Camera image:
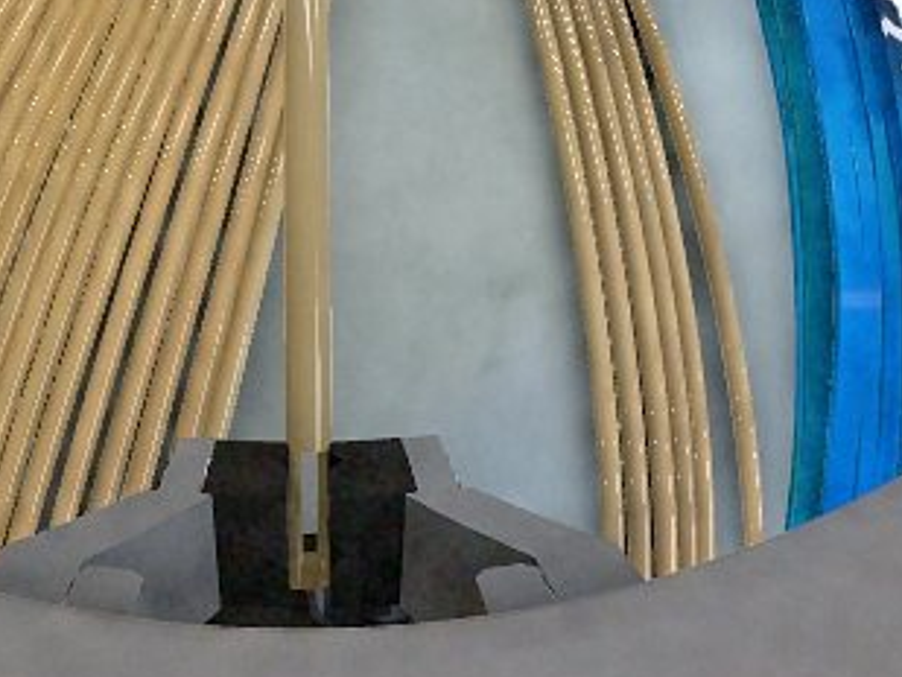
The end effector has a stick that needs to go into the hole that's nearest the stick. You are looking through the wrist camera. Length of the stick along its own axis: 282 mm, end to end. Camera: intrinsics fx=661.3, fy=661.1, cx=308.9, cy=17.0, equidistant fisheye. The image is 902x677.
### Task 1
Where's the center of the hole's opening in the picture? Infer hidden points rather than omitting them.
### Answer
[358, 594]

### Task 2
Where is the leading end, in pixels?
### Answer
[310, 584]

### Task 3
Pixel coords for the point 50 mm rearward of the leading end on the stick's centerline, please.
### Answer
[307, 239]

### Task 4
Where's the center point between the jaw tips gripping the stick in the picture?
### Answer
[309, 478]

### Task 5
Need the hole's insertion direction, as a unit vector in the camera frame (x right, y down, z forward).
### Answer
[0.01, 1.00, 0.04]

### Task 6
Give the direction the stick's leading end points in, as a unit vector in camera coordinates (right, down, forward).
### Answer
[0.01, 0.95, -0.32]

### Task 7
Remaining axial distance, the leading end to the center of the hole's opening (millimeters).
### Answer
2 mm

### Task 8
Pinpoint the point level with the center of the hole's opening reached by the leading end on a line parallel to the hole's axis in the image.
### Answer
[310, 593]

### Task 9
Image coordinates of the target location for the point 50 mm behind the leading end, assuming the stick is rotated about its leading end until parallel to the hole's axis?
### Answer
[306, 273]

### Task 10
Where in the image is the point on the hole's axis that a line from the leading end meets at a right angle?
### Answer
[359, 584]

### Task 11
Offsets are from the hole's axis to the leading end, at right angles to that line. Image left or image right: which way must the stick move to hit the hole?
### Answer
Image right

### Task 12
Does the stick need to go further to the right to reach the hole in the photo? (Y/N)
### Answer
Y

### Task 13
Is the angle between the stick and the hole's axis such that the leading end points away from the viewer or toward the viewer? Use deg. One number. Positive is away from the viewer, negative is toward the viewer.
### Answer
-21

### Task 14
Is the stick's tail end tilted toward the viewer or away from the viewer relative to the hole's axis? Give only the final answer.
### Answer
Away

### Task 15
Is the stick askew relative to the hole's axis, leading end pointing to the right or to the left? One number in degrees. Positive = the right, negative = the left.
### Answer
1

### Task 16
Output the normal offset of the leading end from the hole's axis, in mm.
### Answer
7 mm
